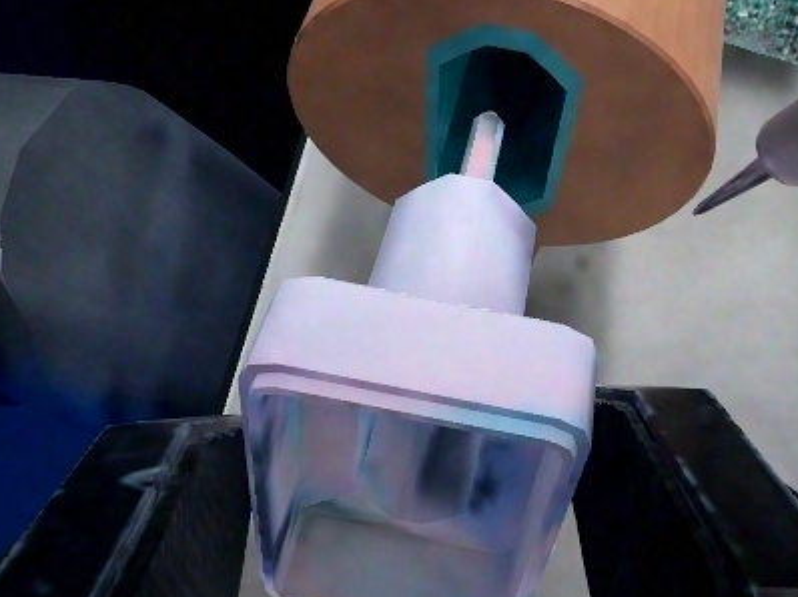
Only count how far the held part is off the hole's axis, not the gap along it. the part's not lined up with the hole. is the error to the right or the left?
to the left

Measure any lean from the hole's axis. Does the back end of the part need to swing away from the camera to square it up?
Yes
